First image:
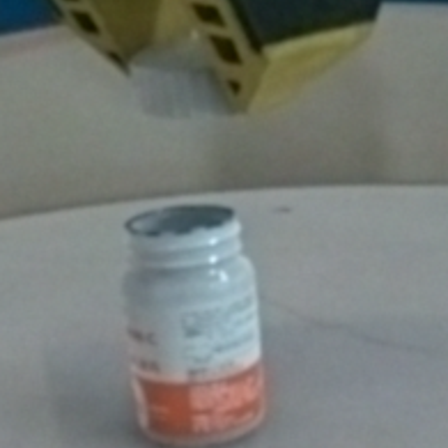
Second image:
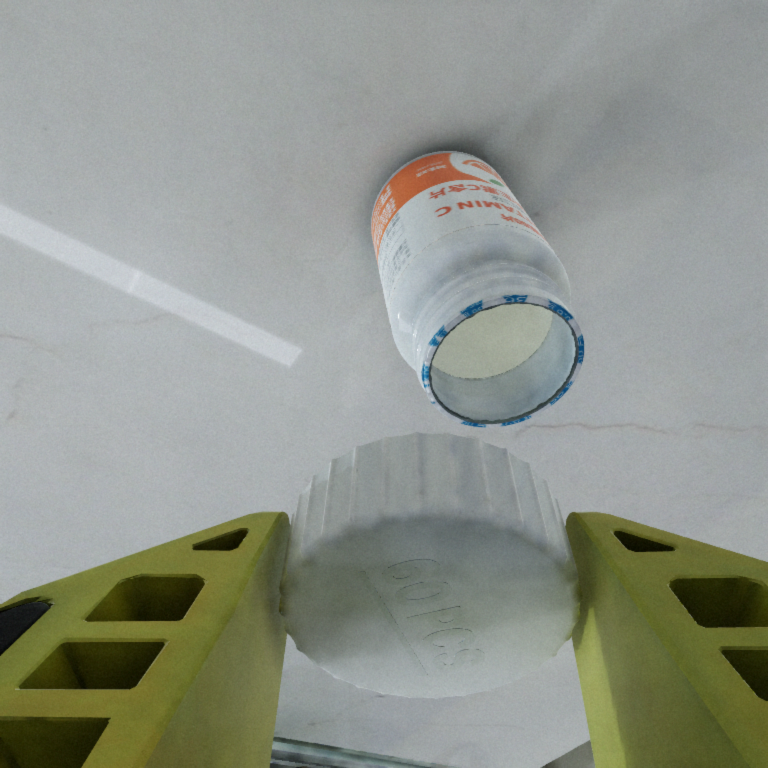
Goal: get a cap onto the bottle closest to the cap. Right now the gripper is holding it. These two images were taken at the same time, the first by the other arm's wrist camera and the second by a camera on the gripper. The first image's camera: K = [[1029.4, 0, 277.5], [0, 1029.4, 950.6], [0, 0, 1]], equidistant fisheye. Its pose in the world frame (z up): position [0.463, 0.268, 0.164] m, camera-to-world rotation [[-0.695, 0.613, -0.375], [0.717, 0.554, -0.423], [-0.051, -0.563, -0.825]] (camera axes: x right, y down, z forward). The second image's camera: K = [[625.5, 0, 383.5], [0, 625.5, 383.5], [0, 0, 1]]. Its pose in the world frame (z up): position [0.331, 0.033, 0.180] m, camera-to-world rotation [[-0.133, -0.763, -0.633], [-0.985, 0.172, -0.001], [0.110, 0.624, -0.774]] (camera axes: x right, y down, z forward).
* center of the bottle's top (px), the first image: (180, 217)
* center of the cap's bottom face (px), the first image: (209, 98)
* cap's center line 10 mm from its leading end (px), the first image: (207, 67)
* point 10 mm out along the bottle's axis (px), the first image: (177, 189)
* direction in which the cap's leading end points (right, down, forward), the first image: [0.03, 0.43, 0.90]
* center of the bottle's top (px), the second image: (504, 367)
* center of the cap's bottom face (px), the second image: (425, 535)
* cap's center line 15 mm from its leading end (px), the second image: (429, 618)
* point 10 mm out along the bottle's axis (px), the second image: (516, 397)
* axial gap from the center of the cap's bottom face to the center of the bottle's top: 42.8 mm
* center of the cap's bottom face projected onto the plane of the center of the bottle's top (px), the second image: (392, 370)
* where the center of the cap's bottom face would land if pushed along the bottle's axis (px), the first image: (221, 230)
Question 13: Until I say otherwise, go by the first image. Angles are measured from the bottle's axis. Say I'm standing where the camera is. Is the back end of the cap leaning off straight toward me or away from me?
Toward
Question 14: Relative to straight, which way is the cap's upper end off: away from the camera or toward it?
Its upper end is off toward the camera.
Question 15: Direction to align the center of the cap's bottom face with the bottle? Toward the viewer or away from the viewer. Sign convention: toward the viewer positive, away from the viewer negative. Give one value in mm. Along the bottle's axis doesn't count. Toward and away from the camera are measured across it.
-21.0
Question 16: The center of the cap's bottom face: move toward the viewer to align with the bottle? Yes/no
no
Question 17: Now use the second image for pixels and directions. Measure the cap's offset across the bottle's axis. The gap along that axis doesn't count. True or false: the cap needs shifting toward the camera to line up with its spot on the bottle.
False
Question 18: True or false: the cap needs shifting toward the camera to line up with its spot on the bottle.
False
